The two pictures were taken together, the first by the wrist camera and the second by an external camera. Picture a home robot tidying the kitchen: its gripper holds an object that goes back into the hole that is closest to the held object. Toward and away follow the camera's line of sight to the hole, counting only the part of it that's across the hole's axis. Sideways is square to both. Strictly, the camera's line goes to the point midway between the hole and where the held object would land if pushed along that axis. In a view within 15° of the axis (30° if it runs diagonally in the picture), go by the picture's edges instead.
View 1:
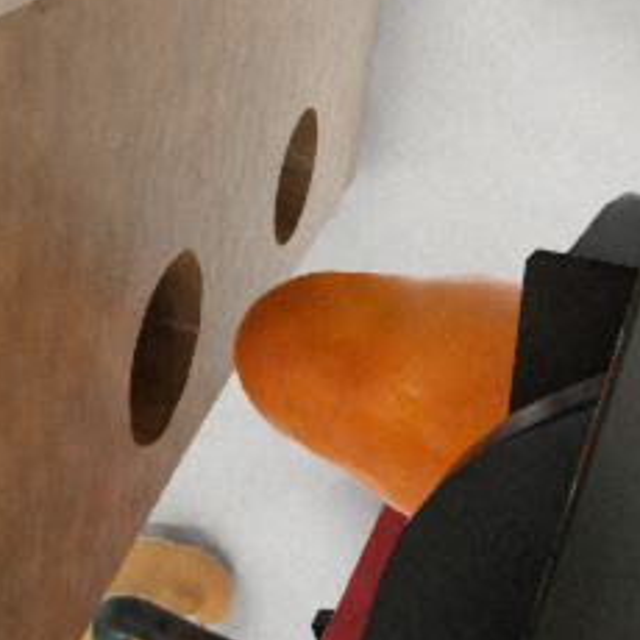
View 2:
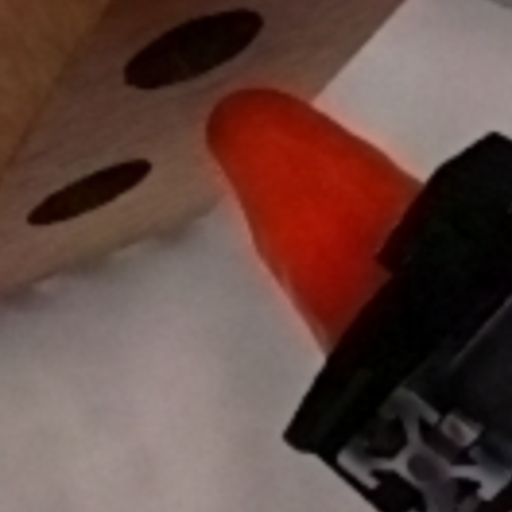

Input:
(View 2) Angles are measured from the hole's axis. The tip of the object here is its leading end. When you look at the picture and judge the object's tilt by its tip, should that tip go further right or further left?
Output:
The tip should go further right.
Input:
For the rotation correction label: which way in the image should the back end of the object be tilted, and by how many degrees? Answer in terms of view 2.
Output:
Left, 7°
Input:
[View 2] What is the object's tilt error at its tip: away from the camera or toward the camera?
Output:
The tip is off by 7° away from the camera.
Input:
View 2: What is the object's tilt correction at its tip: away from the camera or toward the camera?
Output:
The tip needs 7° toward the camera.
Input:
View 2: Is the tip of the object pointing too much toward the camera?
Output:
No
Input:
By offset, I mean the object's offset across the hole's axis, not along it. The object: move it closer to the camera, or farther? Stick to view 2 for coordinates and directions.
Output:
Closer
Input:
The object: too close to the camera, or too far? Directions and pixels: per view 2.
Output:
Too far
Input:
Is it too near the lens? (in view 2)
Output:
No
